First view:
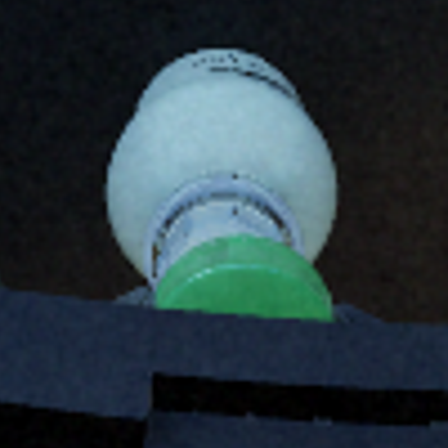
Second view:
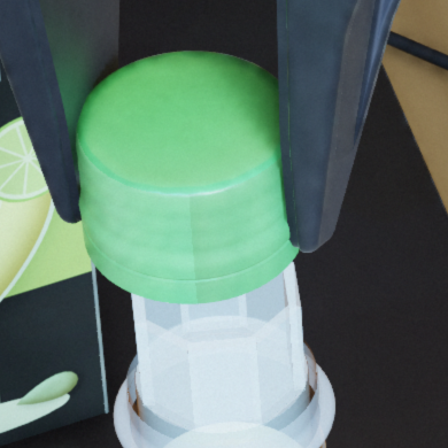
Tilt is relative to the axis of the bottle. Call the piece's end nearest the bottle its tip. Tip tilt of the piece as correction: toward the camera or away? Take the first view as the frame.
As correction, the tip should be tilted 3° toward the camera.

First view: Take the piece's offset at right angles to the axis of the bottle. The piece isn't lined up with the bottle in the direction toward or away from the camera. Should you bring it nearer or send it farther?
Nearer

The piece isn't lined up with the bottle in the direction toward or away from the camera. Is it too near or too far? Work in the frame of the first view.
Too far

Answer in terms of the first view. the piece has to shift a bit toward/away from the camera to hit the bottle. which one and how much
toward, 3 mm

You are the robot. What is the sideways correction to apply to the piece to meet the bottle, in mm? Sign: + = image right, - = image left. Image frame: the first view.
-2 mm

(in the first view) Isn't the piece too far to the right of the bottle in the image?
Yes

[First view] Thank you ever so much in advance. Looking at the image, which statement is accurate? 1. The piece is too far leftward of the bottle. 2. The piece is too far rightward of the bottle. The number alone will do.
2
